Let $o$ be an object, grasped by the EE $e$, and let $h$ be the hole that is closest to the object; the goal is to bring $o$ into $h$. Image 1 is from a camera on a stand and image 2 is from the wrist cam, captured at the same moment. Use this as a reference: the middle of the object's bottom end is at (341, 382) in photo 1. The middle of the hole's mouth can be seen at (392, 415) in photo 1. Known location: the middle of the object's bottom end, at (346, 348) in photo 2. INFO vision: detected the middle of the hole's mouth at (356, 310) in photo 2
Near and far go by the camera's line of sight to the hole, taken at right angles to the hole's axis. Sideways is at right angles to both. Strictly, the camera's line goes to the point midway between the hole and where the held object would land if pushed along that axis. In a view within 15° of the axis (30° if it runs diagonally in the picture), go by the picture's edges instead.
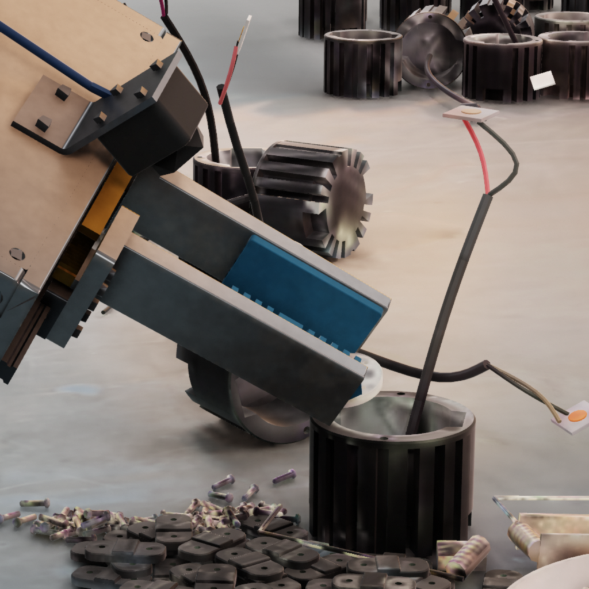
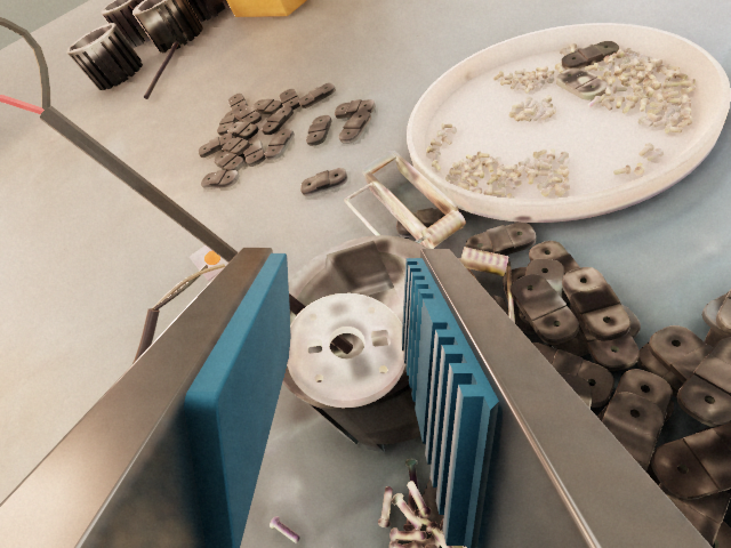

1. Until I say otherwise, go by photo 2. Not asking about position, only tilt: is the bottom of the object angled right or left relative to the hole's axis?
left
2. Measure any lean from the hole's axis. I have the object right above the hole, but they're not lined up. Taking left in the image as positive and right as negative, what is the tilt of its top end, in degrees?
-17°
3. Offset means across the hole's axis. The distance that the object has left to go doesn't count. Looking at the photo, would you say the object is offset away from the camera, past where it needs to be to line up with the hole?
No
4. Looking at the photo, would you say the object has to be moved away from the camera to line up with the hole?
Yes
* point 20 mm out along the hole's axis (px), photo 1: (393, 352)
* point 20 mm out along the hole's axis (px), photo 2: (326, 262)
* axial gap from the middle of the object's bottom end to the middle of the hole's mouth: 9.4 mm
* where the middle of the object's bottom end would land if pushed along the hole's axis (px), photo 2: (360, 367)
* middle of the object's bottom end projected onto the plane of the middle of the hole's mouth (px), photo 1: (341, 412)
